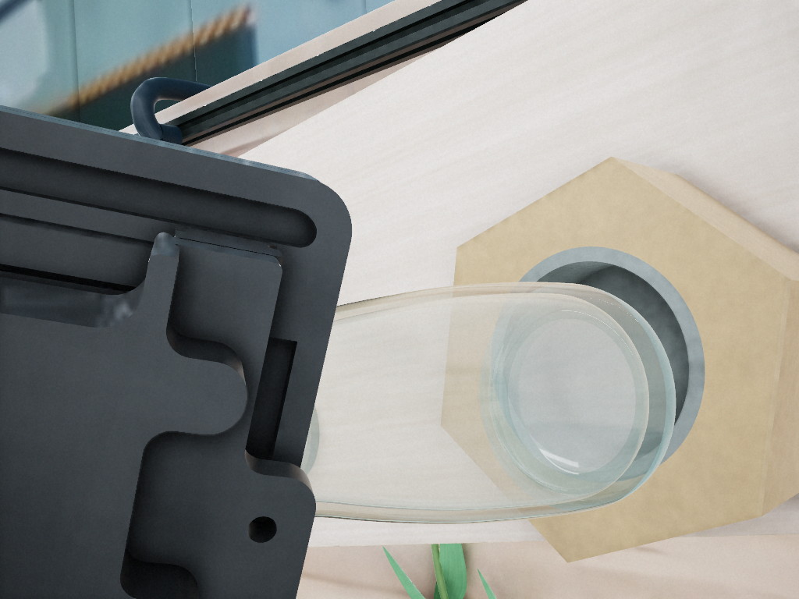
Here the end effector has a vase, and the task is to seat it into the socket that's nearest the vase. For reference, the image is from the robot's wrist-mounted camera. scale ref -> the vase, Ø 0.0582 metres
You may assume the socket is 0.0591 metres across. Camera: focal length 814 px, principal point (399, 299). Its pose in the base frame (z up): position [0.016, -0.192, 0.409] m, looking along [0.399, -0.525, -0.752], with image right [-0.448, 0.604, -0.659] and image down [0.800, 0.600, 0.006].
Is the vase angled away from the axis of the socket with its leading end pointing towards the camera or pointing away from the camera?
towards
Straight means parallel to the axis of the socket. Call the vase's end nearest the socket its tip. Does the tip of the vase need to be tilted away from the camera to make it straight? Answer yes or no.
yes
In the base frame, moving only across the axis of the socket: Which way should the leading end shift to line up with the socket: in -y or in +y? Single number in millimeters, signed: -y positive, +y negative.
10
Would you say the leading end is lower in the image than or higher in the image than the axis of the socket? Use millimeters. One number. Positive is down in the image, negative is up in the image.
8
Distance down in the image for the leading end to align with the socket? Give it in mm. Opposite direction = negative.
-8
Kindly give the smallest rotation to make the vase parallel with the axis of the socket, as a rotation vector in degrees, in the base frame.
[-7, -2, 0]
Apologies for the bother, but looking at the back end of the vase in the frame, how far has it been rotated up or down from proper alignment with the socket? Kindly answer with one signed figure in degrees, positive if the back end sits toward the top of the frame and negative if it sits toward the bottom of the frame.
+4°
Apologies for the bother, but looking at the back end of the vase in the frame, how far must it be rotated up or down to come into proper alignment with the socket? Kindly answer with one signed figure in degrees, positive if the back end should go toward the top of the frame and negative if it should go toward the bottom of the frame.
-4°
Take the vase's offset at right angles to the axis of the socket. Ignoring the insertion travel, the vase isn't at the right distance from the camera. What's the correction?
Move it farther from the camera.
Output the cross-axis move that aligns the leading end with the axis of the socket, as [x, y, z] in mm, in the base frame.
[-0.6, -10.1, 0.0]
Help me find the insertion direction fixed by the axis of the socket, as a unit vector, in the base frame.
[0.00, 0.00, -1.00]
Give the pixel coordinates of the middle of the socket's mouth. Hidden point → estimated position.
(587, 364)
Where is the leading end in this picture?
(581, 395)
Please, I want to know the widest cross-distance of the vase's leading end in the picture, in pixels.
212 px
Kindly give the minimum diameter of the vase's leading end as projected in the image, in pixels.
176 px
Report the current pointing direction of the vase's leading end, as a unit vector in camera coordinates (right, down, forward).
[0.74, 0.04, 0.68]
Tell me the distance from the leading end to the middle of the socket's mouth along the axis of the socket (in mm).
18 mm
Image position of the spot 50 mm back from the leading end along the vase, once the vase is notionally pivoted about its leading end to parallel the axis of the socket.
(469, 416)
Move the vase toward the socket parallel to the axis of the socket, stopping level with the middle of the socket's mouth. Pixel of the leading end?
(612, 389)
